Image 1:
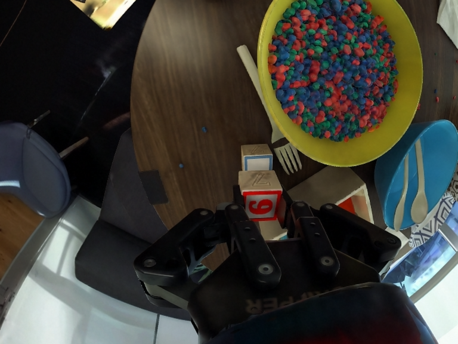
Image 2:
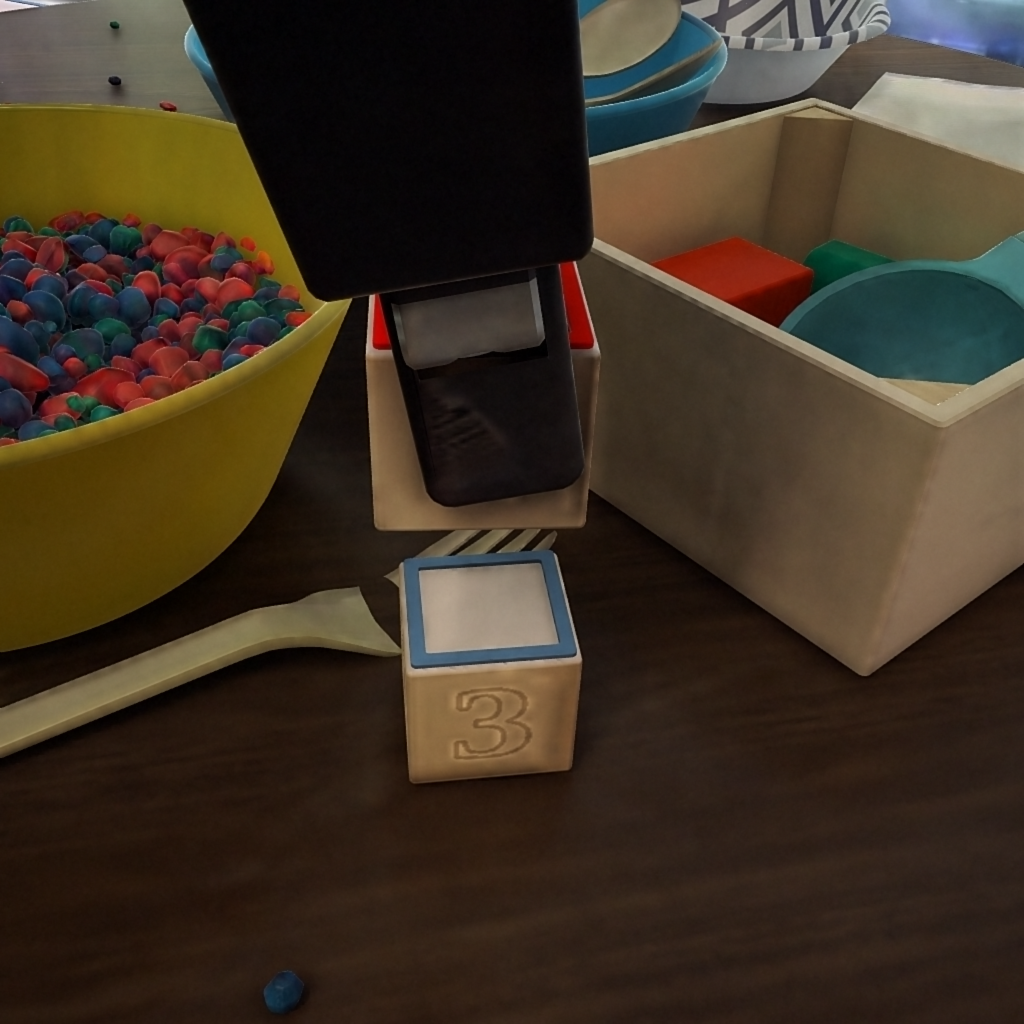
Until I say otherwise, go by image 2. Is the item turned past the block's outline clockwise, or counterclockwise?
clockwise
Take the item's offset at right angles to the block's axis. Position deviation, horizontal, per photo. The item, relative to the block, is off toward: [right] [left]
Left
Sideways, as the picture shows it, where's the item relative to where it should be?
Too far left
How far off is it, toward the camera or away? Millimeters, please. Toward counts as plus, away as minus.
+8.6 mm
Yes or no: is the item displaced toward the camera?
Yes
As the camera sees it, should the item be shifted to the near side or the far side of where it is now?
the far side
